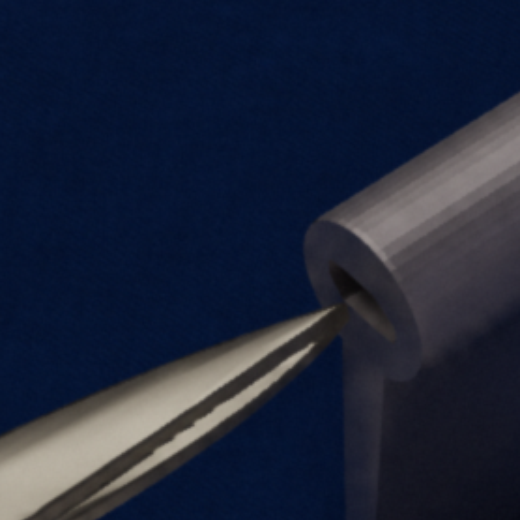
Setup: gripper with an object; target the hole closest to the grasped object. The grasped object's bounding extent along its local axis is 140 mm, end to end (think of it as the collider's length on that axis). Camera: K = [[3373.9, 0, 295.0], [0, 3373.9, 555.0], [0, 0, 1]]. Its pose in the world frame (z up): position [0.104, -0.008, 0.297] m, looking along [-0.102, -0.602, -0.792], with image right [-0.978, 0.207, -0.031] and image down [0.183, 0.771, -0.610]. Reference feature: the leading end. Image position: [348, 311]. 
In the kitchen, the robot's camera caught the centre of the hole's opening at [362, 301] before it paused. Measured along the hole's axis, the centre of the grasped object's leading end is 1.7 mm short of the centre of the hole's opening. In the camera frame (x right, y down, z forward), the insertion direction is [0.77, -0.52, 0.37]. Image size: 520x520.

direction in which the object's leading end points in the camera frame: [0.77, -0.45, 0.45]
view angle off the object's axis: 60.2 deg
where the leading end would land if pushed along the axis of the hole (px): [362, 302]
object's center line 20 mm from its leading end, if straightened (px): [181, 417]
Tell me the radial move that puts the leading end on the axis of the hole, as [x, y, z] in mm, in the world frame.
[0.0, 0.0, 0.0]
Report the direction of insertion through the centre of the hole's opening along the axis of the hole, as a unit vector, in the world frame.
[-0.89, -0.46, 0.00]
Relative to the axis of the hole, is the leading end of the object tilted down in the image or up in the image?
down
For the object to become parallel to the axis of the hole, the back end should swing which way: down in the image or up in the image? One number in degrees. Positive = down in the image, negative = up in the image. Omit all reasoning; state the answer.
3.1
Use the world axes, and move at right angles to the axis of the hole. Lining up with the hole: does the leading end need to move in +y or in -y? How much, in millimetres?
0.0 mm
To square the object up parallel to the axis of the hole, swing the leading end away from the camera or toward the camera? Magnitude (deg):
toward, 5.3 deg
